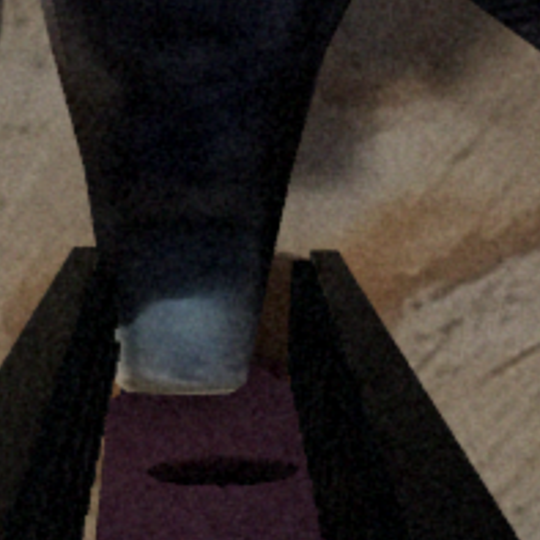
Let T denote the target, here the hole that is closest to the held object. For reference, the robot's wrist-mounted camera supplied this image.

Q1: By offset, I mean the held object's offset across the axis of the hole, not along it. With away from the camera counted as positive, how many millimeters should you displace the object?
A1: -10.4 mm
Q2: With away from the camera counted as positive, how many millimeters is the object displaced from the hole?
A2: 10.4 mm
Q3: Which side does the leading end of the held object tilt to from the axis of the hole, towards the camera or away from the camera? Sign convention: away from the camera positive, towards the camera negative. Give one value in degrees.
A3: 9
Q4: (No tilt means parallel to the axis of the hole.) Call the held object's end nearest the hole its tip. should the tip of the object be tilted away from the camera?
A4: no
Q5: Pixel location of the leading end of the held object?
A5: (179, 391)
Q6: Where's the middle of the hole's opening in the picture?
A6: (223, 470)
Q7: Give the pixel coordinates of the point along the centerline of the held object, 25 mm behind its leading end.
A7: (184, 346)
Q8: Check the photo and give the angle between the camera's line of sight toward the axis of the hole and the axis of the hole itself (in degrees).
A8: 22
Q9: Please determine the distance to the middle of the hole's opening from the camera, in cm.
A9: 15.3 cm
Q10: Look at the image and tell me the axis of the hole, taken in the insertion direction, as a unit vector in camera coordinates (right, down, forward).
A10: [-0.05, 0.75, 0.66]
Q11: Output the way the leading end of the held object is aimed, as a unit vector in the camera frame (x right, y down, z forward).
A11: [-0.04, 0.64, 0.77]
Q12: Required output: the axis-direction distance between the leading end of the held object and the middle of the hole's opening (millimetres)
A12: 9.0
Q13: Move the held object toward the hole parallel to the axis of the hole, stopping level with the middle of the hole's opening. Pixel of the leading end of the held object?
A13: (177, 411)
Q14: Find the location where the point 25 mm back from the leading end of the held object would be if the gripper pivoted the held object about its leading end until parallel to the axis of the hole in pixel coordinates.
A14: (186, 327)
